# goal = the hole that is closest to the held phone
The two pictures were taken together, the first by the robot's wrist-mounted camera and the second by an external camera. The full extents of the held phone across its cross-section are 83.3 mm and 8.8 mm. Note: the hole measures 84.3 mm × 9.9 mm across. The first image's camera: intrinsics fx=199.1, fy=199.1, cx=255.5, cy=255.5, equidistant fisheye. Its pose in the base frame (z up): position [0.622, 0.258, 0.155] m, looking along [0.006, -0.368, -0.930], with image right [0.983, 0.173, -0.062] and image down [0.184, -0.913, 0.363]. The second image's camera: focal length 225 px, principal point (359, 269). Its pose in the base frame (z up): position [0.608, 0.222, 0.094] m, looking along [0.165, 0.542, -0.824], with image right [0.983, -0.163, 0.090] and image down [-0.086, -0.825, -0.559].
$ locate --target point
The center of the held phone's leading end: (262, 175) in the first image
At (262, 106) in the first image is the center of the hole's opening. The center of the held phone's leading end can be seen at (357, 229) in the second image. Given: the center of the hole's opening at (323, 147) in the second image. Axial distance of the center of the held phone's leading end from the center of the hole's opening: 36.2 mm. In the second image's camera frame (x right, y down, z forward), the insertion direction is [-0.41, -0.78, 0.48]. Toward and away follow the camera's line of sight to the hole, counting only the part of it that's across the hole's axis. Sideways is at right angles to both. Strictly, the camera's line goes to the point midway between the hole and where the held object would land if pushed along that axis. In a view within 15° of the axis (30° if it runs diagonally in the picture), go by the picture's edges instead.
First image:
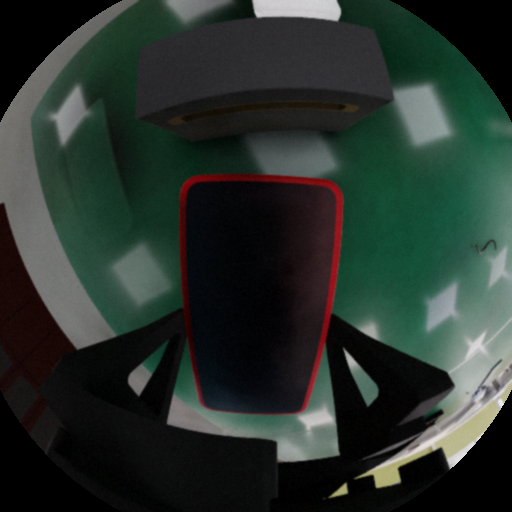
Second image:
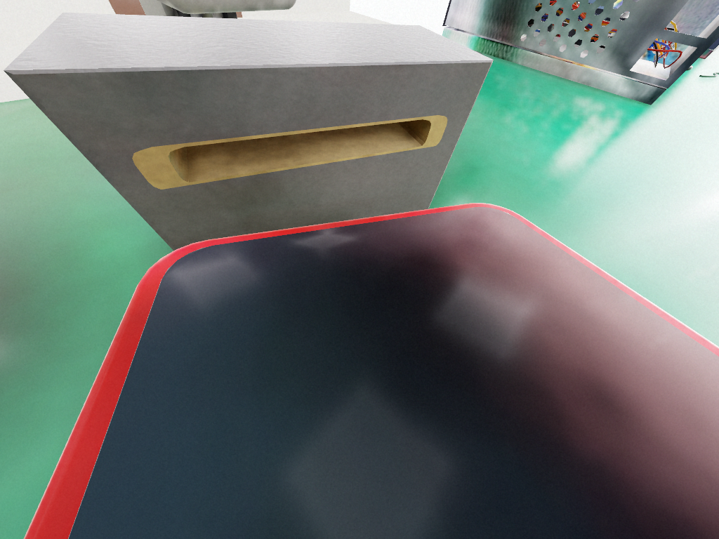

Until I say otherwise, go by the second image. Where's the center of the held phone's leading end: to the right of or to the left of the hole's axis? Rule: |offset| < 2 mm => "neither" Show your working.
Leading end at (357, 229), hole at (323, 147)
Gap along the axis ≈ 36.2 mm
Pushed straight in, it lands at (313, 153)
Its miss has a component of 11.6 px left
Scale that way ≈ 3.09 px/mm
Offset = 11.6 / 3.09 = 3.8 mm
So: left
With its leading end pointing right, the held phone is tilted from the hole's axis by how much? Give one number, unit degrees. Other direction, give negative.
0
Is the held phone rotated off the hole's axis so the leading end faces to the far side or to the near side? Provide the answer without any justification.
far side
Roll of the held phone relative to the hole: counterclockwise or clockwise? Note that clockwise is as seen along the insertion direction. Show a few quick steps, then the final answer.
Across its leading end, its midline runs from (189, 255) to (476, 211)
Matched to the hole, that would run from (193, 260) to (478, 207)
So it's rolled about 2° clockwise
So: clockwise
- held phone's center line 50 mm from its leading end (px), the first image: (258, 273)
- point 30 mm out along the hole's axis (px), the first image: (267, 162)
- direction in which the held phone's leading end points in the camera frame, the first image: [0.03, -0.98, -0.18]
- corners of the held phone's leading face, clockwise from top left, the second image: (179, 239), (482, 198), (470, 223), (198, 269)
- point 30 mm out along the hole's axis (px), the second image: (360, 205)
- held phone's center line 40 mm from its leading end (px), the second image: (453, 400)
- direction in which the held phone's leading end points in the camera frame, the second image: [-0.32, -0.68, 0.66]
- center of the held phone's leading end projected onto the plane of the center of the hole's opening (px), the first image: (256, 108)
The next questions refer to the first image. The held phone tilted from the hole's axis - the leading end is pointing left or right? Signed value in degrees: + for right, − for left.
6
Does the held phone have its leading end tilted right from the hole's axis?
yes
